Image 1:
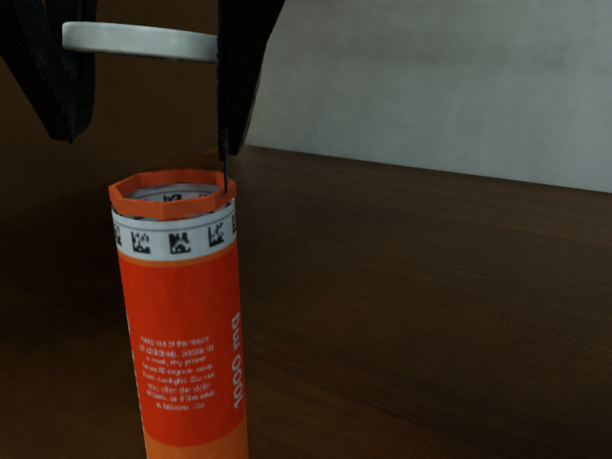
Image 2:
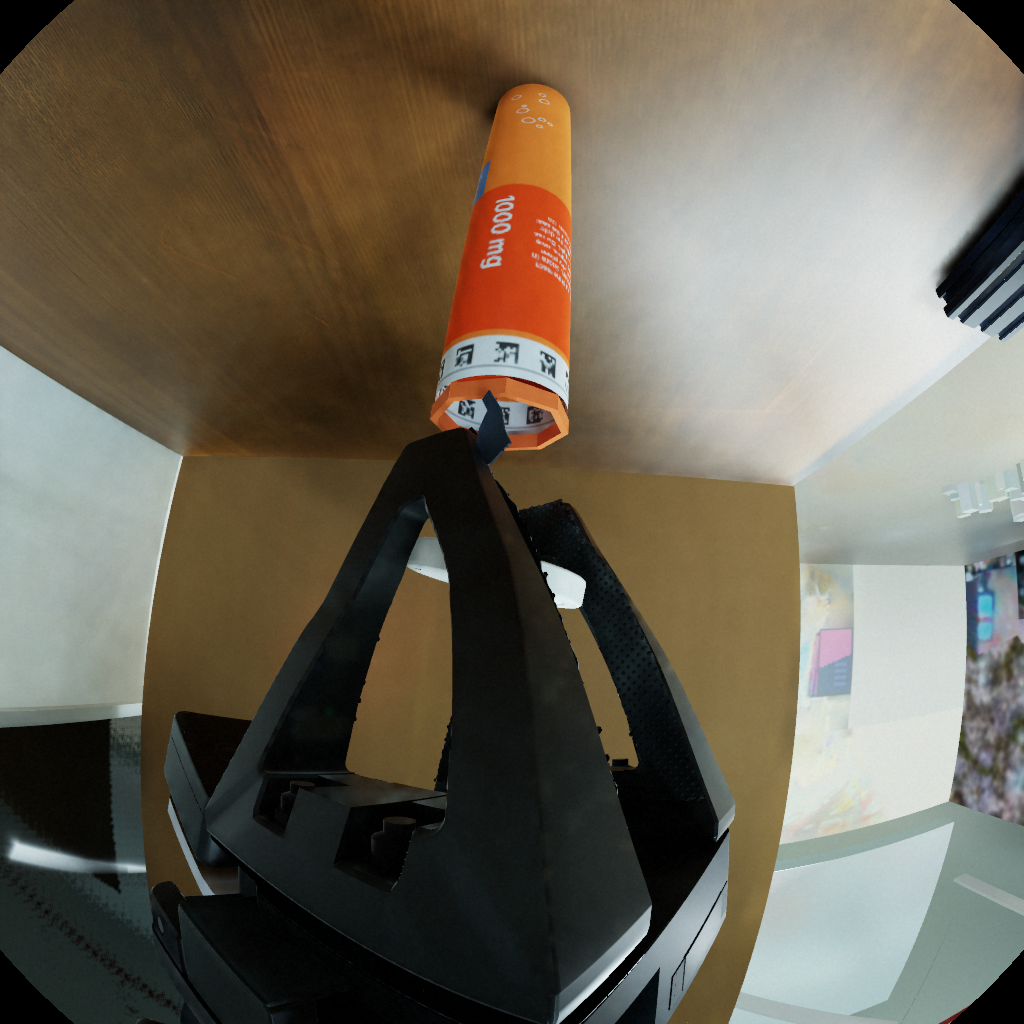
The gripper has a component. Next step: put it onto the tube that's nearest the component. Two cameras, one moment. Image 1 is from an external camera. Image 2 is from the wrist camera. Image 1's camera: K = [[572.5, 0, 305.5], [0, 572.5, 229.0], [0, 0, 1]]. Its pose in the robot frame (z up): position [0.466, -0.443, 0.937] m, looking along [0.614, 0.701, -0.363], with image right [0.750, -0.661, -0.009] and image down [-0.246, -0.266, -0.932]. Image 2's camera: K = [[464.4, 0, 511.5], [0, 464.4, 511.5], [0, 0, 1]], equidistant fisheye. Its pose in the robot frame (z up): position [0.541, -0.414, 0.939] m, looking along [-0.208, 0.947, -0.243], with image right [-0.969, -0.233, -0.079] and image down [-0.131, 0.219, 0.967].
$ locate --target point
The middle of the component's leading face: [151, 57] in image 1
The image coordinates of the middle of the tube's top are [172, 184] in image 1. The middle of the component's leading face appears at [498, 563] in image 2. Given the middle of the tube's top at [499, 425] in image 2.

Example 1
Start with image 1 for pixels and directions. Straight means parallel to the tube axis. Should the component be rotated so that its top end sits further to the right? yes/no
no

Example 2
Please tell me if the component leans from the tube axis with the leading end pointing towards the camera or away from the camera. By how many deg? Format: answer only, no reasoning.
towards, 5 degrees

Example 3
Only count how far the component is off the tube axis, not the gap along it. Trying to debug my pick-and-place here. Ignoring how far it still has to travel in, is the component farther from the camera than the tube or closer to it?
Closer

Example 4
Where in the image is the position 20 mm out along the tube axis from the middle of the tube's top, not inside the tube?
[163, 95]

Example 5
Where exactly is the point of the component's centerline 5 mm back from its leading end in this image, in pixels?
[151, 32]

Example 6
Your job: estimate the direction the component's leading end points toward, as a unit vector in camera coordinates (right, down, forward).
[-0.09, 0.96, 0.25]

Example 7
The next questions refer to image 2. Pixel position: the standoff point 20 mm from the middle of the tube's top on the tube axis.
[490, 520]

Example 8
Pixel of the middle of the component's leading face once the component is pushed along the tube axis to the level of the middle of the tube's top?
[509, 427]

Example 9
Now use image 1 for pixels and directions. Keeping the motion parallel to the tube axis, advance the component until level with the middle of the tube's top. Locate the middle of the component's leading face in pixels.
[164, 186]

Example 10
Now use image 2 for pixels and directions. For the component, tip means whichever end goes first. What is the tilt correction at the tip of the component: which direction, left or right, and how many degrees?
Left, 9°
